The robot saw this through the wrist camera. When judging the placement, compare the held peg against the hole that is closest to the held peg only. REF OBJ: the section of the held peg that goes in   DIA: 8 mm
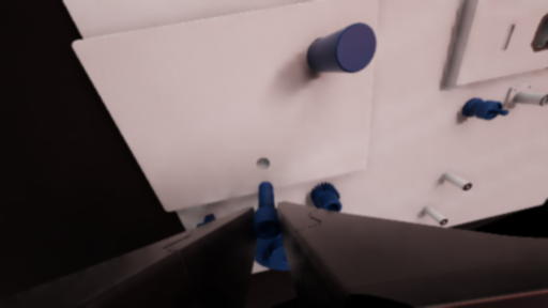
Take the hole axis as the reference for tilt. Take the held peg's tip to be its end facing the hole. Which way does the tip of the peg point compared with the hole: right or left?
Right

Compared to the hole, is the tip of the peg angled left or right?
Right.

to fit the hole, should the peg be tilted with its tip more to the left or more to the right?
left

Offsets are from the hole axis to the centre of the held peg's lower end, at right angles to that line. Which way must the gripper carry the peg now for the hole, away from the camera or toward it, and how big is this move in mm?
Toward the camera, 1.8 mm.

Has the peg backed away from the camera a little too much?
Yes

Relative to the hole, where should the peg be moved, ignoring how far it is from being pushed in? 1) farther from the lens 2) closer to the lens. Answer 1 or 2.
2

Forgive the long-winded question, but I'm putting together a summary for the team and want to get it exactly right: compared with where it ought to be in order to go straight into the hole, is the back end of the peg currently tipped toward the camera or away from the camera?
Away

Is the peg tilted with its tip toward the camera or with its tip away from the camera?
It's tilted 4.1° with its tip toward the camera.
